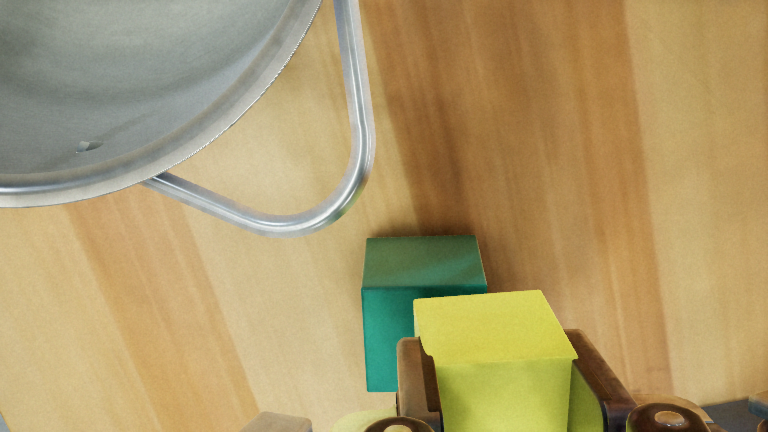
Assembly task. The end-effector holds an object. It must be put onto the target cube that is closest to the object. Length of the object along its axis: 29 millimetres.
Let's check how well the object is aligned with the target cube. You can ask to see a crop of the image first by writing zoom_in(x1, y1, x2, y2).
zoom_in(310, 42, 700, 432)
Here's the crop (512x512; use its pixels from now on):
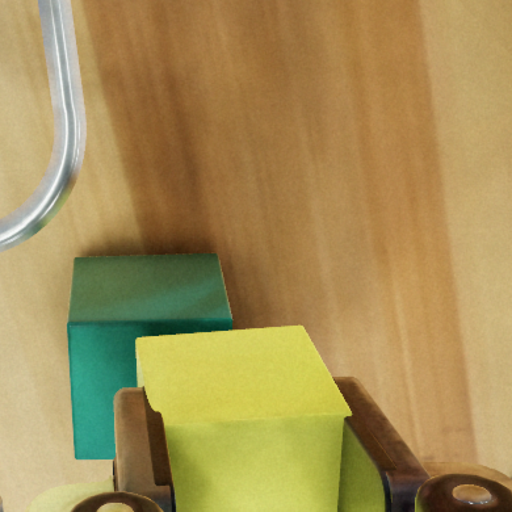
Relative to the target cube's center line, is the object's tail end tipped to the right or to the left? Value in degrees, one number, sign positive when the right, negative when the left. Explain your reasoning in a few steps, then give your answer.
Leading end at (220, 403)
20 mm back along its center line: (242, 468)
If it were straight, that would be at (231, 472)
The difference has a component of 10.6 px to the right
At about 6.39 px/mm, that's 10.6 / 6.39 = 1.7 mm
Its tail end leans asin(1.7 / 20) = 5° that way, so its leading end points to the left
Final answer: 5
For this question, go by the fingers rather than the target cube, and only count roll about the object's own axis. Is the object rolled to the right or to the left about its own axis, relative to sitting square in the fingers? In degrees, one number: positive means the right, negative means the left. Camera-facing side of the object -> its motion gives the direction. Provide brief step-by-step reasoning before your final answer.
Across its leading end, its midline runs from (138, 409) to (301, 396)
Square in the fingers, that would run from (138, 408) to (301, 398)
So it's rolled about 1° to the left
Final answer: -1
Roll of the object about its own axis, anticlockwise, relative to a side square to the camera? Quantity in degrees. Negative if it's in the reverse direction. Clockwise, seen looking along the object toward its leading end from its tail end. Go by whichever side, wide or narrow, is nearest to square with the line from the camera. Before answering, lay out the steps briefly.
Across its leading end, its midline runs from (138, 409) to (301, 396)
Square to the camera, that would run from (142, 428) to (299, 377)
So it's rolled about 16° clockwise
Final answer: -16
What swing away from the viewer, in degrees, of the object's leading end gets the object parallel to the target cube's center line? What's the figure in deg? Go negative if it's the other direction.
-1
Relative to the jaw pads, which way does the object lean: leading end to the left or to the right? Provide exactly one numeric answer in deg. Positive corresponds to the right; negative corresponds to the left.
1
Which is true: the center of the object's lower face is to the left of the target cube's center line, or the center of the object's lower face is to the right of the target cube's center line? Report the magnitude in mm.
right, 12.0 mm
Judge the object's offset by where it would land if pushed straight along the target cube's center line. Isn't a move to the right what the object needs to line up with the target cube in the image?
No
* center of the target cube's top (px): (151, 392)
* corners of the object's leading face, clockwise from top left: (135, 336), (303, 323), (300, 466), (141, 479)
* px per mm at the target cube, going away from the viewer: 4.8
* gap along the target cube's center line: 5.0 mm
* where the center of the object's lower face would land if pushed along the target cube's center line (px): (217, 388)
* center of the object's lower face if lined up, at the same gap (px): (151, 407)
